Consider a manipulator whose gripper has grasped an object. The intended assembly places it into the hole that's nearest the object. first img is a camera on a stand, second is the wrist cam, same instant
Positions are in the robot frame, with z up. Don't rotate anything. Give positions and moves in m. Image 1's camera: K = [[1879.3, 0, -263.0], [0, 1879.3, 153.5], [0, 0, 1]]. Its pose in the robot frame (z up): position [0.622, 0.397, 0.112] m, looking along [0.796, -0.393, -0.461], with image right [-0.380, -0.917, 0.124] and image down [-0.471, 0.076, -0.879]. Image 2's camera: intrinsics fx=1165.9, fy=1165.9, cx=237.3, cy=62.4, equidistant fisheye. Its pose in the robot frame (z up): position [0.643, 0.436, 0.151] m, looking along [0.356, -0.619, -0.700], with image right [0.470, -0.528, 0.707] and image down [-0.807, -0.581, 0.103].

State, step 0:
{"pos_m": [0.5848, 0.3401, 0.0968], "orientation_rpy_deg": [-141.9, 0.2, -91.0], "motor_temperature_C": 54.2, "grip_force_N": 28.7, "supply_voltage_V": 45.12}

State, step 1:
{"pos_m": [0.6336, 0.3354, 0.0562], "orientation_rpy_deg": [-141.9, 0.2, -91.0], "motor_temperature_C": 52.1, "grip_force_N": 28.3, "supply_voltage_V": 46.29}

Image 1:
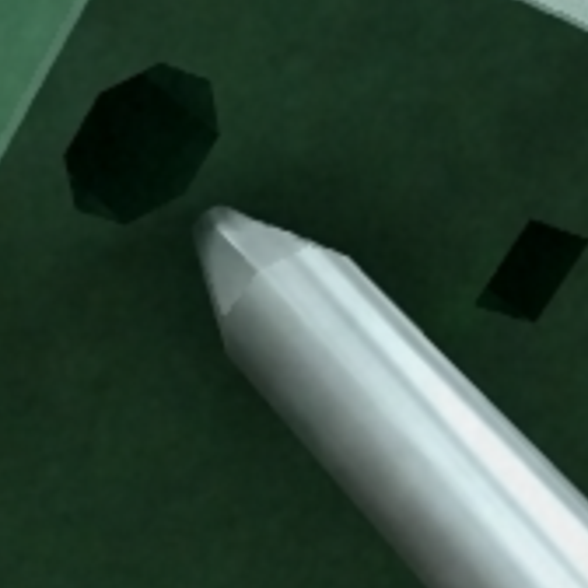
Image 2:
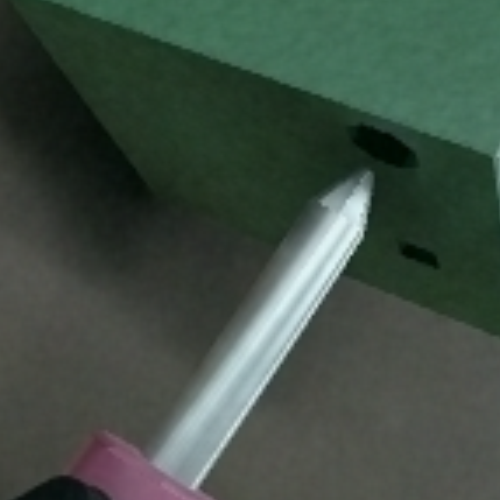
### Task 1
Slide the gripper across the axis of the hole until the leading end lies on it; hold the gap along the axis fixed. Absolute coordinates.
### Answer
[0.6336, 0.3400, 0.0605]
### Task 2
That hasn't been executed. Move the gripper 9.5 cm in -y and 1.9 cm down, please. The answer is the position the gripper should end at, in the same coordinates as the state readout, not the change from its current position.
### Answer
[0.6336, 0.2404, 0.0372]
